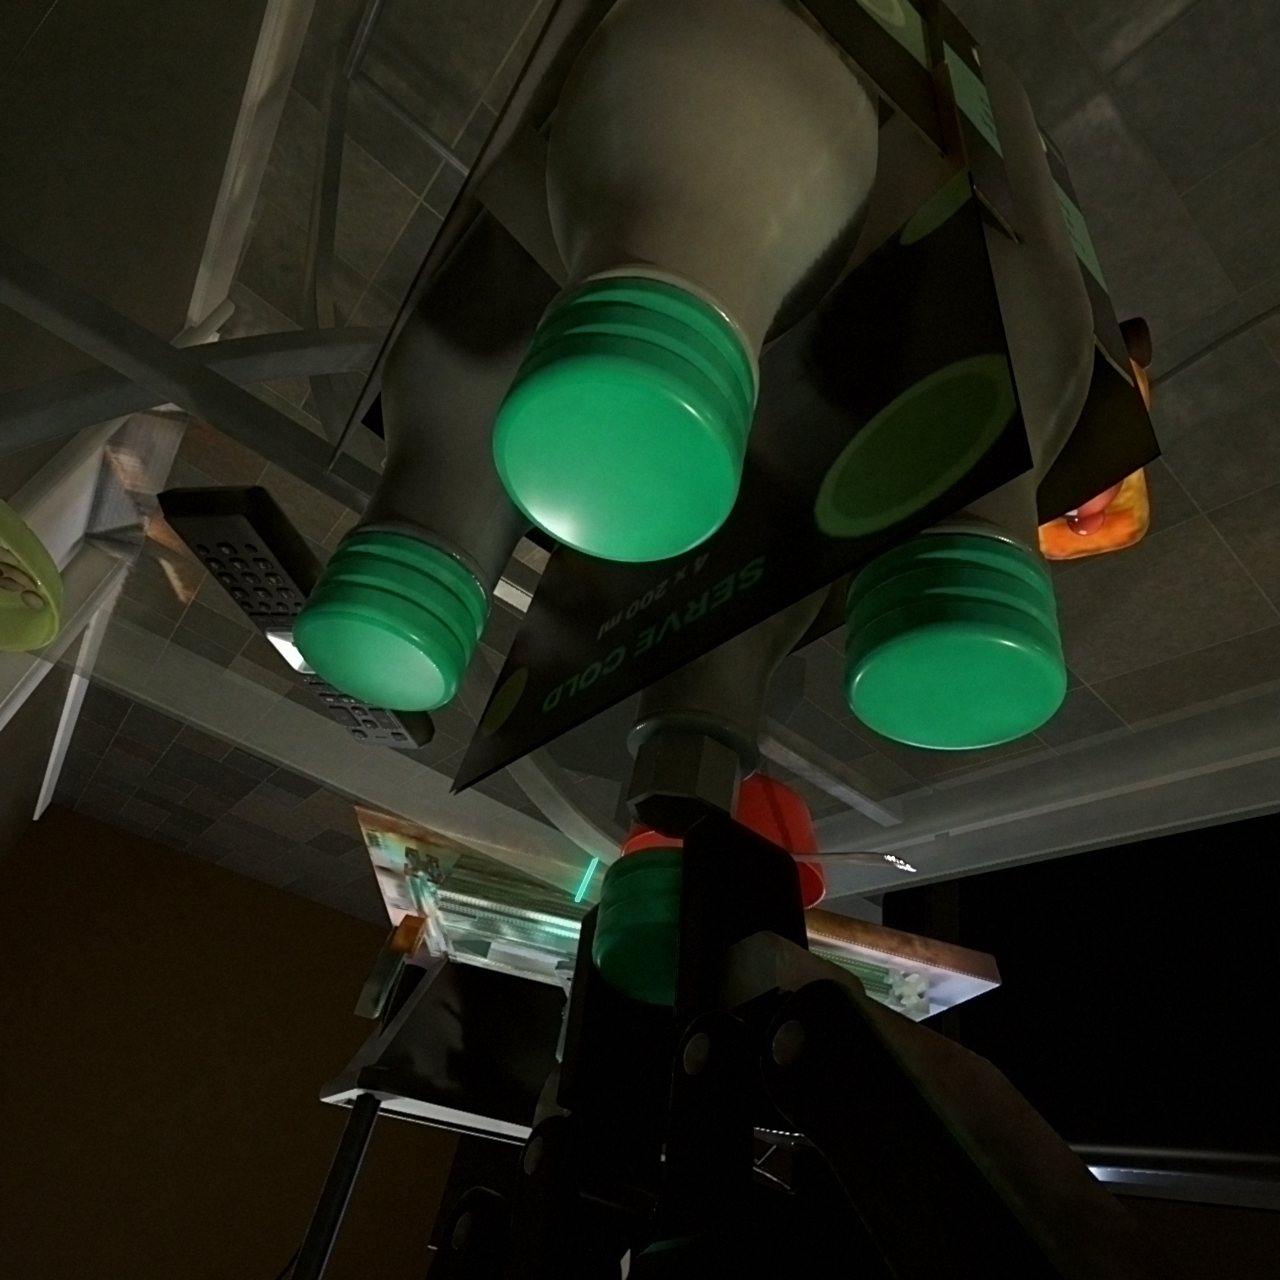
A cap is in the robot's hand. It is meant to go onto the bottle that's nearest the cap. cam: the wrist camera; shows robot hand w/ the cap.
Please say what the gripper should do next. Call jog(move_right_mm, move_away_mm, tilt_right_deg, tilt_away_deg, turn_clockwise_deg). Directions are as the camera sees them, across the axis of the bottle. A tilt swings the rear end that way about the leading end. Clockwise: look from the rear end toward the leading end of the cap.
jog(-0.9, -9.4, -5, 17, 0)
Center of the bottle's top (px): (679, 817)
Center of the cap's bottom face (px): (671, 890)
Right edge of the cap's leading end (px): (741, 899)
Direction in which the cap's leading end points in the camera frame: [0.09, -0.58, 0.81]
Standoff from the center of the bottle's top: 0.0100 m
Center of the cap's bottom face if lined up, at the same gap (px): (670, 870)
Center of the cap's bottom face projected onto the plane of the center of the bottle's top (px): (680, 839)
